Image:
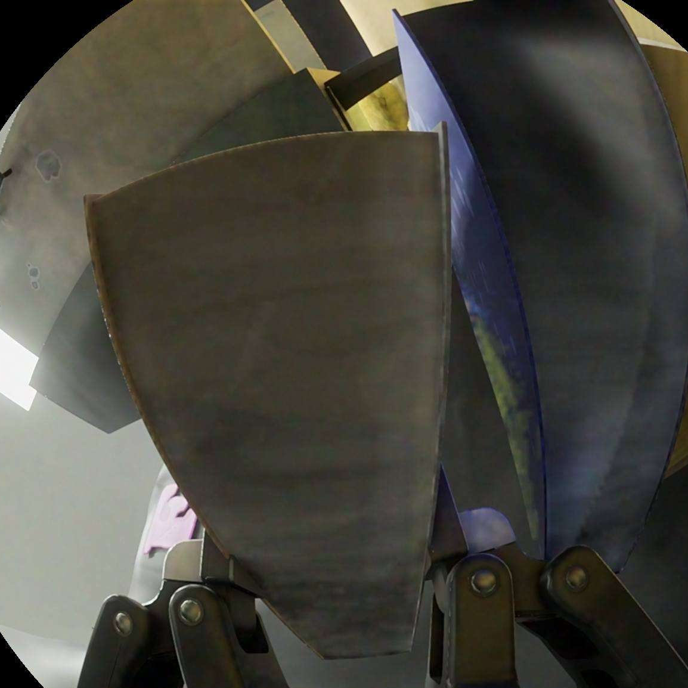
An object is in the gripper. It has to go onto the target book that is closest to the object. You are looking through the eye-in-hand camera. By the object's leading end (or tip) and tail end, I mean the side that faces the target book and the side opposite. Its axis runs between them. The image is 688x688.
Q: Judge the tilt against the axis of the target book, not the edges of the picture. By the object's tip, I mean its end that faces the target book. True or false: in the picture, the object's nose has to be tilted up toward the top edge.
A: True
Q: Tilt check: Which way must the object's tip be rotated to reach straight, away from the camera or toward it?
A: The tip must be rotated 21° toward the camera.
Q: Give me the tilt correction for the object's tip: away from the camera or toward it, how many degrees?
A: Toward the camera, 21°
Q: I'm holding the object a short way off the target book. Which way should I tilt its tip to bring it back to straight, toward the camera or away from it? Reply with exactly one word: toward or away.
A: toward
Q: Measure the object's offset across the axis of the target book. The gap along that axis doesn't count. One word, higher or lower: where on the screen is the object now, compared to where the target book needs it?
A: lower
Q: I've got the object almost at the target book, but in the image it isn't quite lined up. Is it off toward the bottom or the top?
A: bottom
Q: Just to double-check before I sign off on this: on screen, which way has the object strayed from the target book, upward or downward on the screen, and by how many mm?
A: Downward, 15.1 mm
